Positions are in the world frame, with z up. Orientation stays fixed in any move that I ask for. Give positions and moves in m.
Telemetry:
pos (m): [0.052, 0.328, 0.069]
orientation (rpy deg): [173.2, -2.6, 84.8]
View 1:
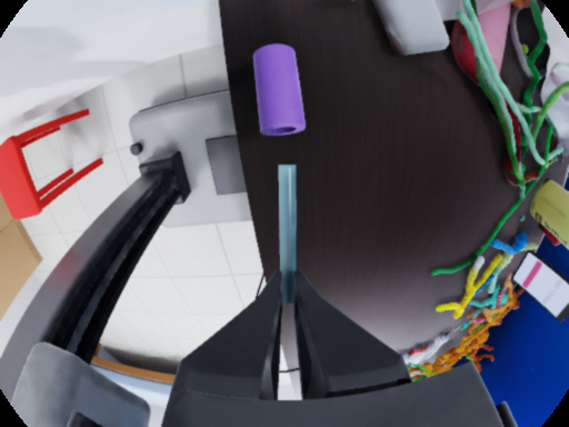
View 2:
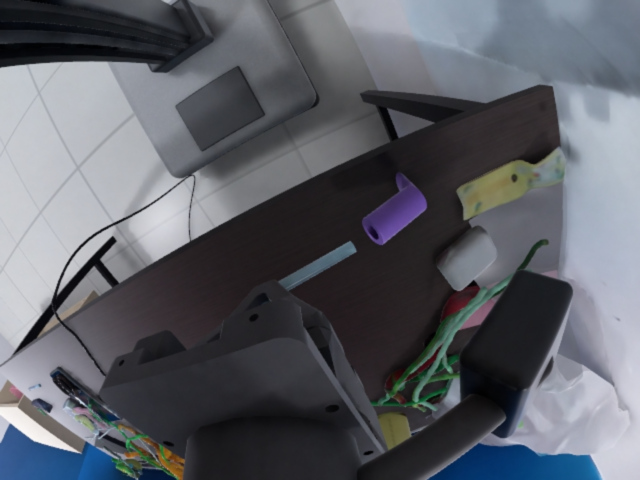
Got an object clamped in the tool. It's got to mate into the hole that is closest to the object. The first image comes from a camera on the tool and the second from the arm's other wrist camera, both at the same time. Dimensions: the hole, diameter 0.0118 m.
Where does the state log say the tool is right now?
[0.052, 0.328, 0.069]
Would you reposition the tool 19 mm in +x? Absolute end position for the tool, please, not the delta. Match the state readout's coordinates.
[0.071, 0.328, 0.069]
